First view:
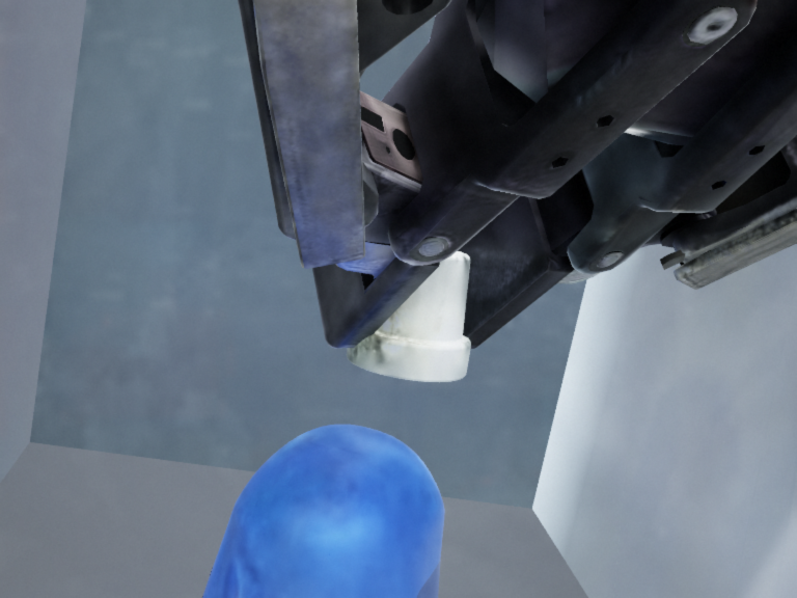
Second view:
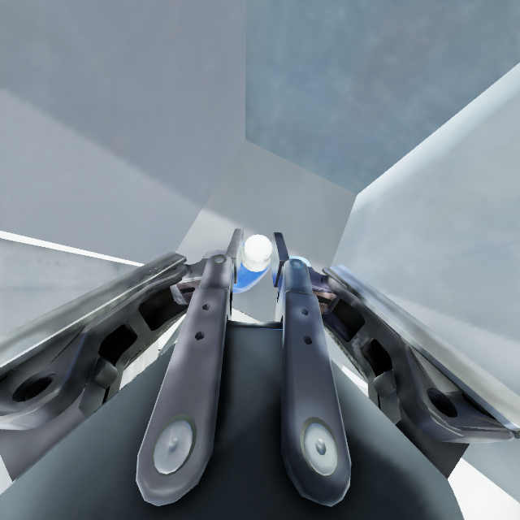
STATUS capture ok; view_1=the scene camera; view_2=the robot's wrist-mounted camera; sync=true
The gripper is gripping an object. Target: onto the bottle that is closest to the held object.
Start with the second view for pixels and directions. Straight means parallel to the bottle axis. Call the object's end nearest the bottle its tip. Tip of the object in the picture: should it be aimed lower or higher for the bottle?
higher

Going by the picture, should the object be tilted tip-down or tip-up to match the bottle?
tip-up

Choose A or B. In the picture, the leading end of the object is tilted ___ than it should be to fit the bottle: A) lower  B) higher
A

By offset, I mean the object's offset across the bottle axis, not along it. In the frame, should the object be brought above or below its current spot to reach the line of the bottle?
Below

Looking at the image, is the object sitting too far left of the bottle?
No

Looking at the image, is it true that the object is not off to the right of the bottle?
No

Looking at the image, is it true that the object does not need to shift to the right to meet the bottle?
Yes
